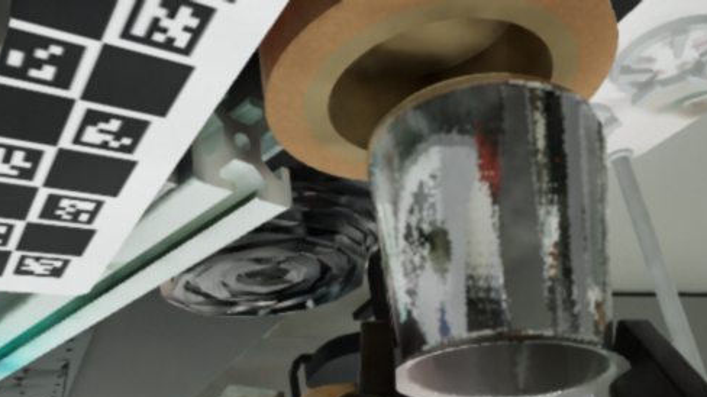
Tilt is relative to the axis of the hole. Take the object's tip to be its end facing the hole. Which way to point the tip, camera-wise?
Toward the camera.
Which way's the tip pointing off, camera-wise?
Away from the camera.
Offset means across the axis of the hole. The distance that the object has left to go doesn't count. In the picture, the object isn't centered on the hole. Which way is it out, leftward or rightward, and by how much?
Rightward, 8.5 mm
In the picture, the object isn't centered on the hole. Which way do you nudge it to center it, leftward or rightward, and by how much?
Leftward, 8.5 mm
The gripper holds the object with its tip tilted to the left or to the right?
The tip is tilted to the right.
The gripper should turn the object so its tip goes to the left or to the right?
So the tip goes to the left.
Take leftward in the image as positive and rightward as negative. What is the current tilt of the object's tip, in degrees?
-8°
